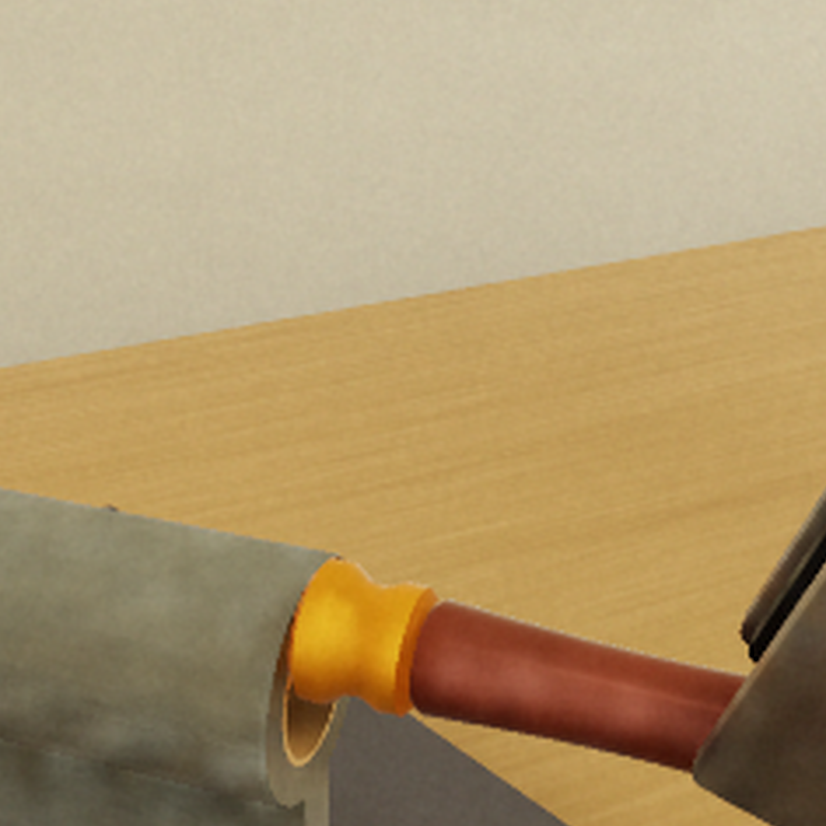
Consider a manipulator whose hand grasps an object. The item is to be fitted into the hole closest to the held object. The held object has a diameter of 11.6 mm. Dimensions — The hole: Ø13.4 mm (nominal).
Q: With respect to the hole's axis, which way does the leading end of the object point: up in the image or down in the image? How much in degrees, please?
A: up, 1.5°
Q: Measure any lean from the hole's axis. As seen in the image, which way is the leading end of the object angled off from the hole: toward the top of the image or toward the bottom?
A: top
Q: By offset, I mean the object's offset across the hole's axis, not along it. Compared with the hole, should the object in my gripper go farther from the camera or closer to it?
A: It should go farther from the camera.
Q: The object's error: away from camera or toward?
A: Toward the camera.
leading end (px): (312, 627)
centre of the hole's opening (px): (315, 682)
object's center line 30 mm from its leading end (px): (682, 716)
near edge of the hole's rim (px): (290, 678)
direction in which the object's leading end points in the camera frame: [-0.93, -0.23, 0.27]
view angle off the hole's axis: 72.0°
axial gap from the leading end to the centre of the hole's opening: 1.4 mm
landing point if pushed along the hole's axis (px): (296, 624)
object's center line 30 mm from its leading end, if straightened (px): (684, 705)
